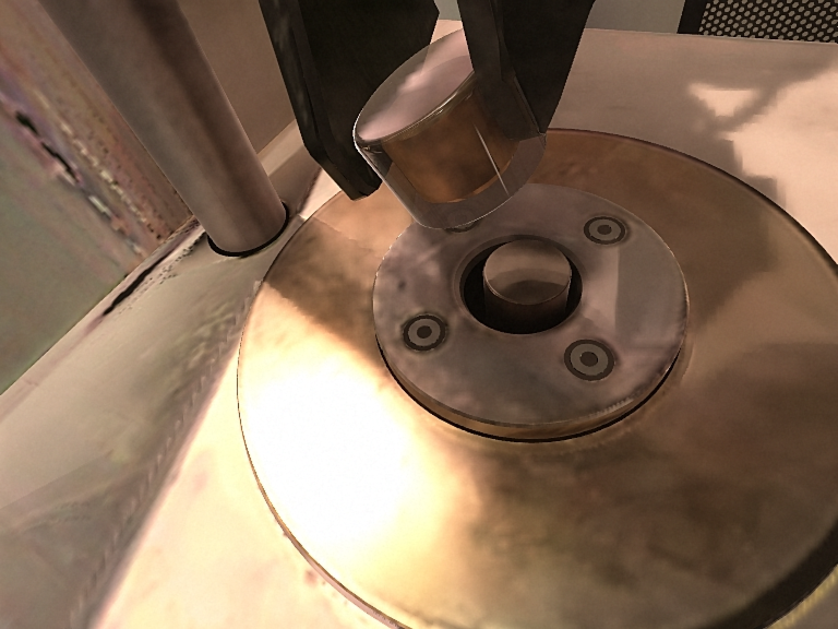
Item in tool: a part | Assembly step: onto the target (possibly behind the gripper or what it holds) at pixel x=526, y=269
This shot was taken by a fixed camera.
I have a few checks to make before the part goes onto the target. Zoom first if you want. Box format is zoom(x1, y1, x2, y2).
zoom(270, 0, 660, 390)
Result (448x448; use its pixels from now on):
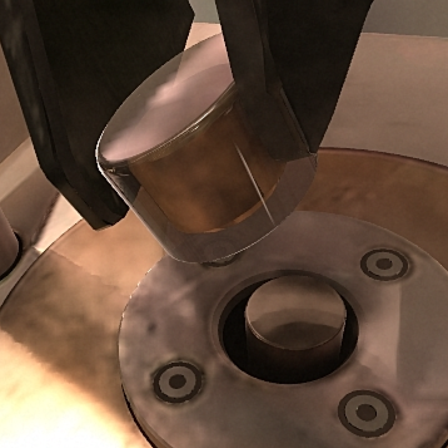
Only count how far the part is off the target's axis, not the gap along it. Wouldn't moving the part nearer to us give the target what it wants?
No
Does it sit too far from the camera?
No.
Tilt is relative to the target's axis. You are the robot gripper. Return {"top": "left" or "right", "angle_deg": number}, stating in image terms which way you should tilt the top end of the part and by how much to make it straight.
{"top": "right", "angle_deg": 25}
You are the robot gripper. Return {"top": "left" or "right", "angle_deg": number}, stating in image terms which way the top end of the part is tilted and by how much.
{"top": "left", "angle_deg": 25}
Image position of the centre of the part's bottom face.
(235, 198)
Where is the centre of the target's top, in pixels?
(294, 309)
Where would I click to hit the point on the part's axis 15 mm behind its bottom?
(178, 108)
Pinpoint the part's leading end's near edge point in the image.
(231, 258)
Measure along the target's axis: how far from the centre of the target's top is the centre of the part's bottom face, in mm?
28 mm
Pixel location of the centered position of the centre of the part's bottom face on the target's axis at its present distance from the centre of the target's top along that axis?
(301, 179)
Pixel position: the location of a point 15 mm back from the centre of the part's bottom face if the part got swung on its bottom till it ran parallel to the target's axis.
(228, 93)
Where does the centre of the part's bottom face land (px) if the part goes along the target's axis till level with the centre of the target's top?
(244, 324)
